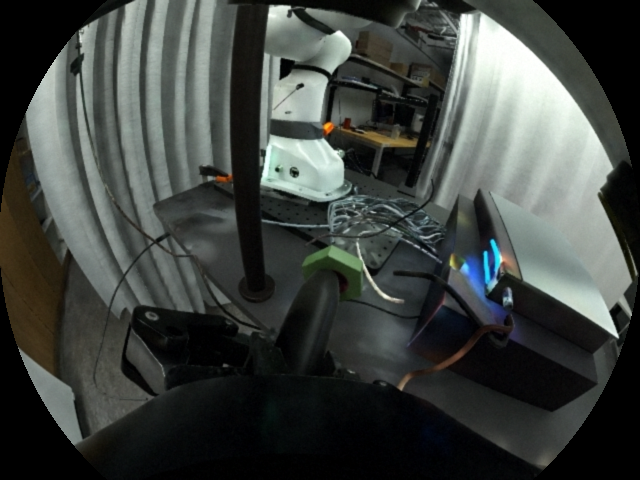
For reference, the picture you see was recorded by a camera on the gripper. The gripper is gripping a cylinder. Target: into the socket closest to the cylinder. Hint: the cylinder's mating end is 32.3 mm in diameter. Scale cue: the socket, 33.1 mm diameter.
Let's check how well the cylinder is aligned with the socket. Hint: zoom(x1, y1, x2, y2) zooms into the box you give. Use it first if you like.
zoom(230, 220, 390, 380)
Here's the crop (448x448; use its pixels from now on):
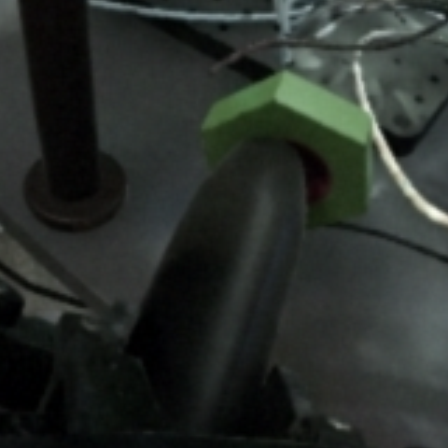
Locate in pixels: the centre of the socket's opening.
[284, 174]
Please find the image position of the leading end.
[268, 160]
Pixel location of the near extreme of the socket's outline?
[295, 143]
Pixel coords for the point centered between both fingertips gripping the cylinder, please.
[189, 370]
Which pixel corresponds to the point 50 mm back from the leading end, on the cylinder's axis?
[227, 271]
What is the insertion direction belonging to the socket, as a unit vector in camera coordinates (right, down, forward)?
[0.27, -0.55, 0.79]
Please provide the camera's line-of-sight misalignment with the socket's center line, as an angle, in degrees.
47°
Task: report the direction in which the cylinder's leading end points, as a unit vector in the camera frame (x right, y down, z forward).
[0.26, -0.54, 0.80]
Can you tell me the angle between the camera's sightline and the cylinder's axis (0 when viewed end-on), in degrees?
45°
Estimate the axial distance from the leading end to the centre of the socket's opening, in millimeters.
2 mm
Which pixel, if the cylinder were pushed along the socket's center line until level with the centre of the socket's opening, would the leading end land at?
[270, 156]
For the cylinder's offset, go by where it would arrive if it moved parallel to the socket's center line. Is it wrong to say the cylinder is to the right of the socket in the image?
Yes
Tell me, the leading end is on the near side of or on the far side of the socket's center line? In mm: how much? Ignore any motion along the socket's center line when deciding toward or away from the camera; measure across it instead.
Near side, 6 mm
